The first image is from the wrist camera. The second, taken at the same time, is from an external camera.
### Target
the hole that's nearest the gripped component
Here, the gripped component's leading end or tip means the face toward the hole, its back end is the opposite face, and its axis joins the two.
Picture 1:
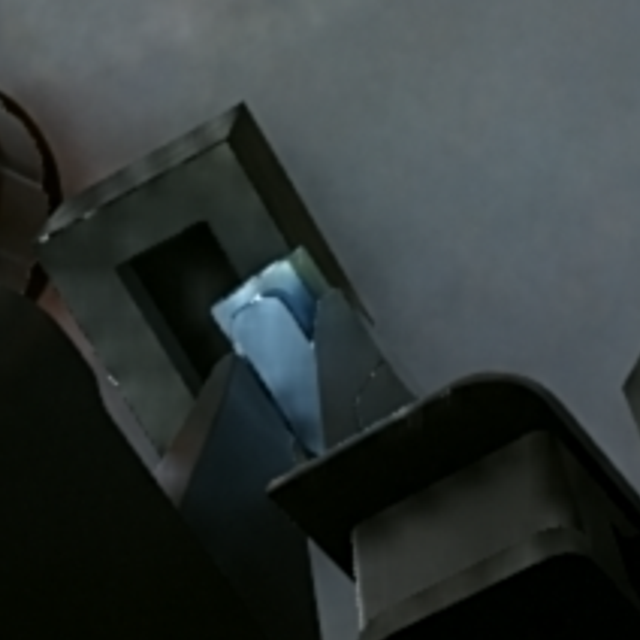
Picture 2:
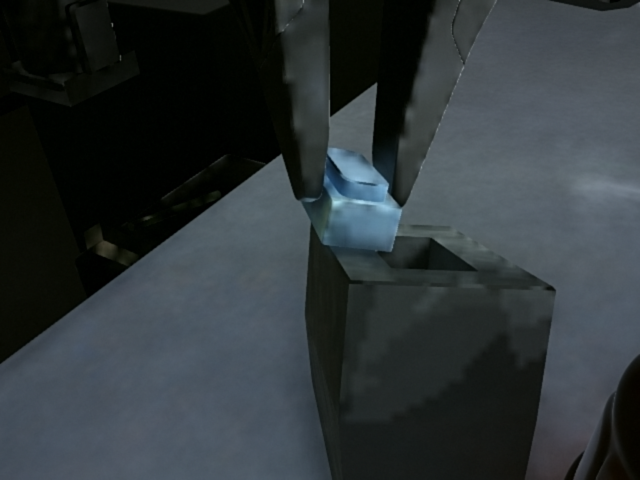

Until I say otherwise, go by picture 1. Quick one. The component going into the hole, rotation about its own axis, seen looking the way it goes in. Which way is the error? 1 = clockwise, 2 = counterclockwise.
2

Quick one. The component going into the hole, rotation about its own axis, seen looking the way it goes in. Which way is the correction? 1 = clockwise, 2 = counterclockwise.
1

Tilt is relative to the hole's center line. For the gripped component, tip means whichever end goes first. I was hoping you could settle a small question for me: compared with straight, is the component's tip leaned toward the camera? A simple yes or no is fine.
No

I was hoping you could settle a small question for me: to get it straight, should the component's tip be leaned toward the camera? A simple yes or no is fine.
Yes

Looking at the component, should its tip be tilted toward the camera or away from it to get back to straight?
toward

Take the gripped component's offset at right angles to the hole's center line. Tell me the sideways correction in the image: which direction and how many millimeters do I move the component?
Left, 18.5 mm

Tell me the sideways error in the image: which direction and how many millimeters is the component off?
Right, 18.5 mm

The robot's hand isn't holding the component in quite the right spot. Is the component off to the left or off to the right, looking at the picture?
It's off to the right.

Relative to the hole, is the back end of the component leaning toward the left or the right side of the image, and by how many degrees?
Toward the left side, 12.0 degrees

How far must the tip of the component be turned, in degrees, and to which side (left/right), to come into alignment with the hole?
12.0 degrees, left

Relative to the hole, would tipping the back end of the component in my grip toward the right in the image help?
Yes
